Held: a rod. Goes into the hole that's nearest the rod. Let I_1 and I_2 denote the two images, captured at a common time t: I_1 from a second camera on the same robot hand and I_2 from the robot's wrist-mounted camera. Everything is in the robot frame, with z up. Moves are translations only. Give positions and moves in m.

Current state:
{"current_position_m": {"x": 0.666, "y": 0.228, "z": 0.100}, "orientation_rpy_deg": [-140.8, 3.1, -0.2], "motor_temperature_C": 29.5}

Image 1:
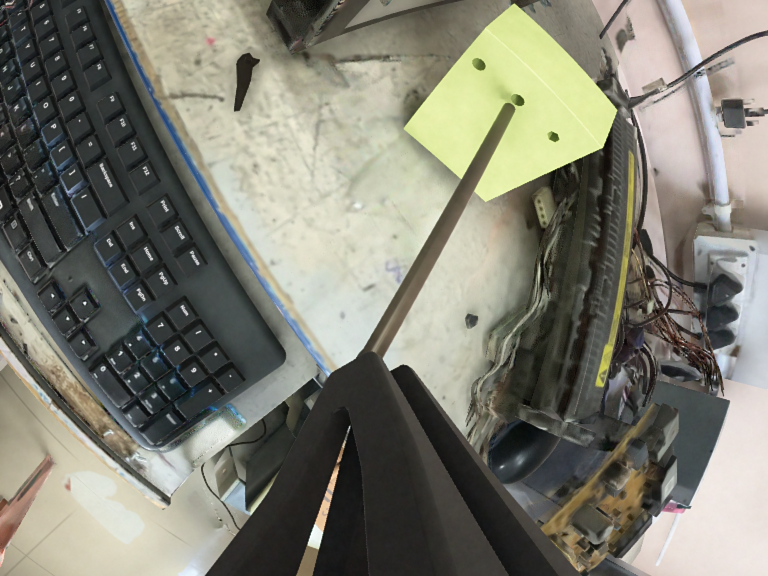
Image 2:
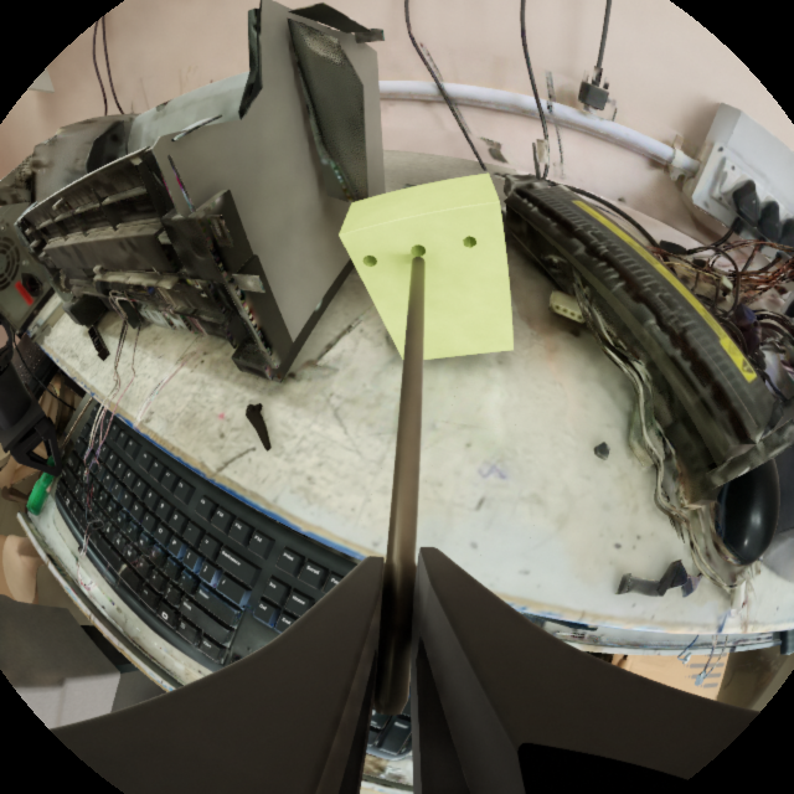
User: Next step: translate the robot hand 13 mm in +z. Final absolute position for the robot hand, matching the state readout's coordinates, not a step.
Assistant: {"x": 0.666, "y": 0.228, "z": 0.113}
